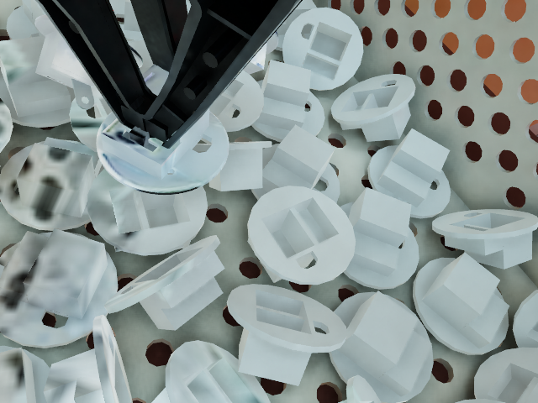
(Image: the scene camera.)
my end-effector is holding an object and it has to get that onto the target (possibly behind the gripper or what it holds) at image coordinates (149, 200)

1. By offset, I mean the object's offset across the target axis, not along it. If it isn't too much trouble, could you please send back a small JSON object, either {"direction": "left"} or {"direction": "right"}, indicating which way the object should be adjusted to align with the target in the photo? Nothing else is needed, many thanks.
{"direction": "left"}
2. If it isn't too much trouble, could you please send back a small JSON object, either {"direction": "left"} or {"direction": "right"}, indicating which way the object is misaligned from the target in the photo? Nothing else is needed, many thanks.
{"direction": "right"}
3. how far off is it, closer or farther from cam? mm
farther, 5 mm
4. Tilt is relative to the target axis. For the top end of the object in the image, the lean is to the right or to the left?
left
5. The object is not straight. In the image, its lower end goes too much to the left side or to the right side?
right
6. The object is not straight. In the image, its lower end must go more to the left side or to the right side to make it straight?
left
